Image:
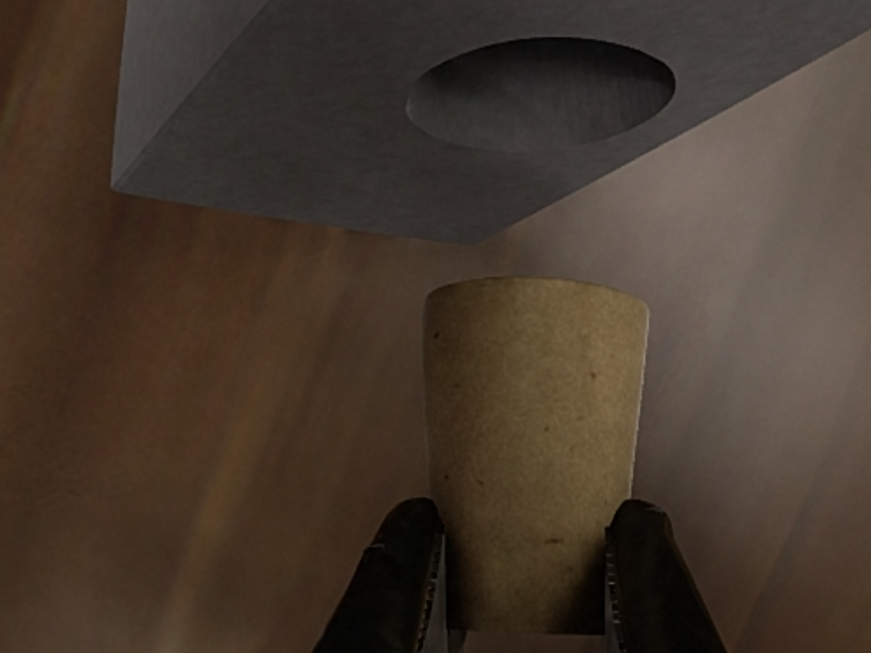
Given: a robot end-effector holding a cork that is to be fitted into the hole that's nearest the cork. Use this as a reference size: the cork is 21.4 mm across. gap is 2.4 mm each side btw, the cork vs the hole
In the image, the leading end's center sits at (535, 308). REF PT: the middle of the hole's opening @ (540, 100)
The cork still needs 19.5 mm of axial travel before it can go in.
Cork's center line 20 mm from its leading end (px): (528, 519)
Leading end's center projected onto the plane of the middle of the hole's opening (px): (519, 119)
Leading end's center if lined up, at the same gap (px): (558, 295)

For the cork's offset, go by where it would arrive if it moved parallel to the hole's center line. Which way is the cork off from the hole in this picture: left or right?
left

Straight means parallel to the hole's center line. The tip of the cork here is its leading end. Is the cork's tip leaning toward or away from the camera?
It's leaning away from the camera.

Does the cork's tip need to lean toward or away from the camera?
It needs to lean toward the camera.

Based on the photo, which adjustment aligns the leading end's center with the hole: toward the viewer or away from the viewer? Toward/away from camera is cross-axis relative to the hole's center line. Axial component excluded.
Toward

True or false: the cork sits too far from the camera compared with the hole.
True

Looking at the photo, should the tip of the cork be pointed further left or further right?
It should be pointed further left.
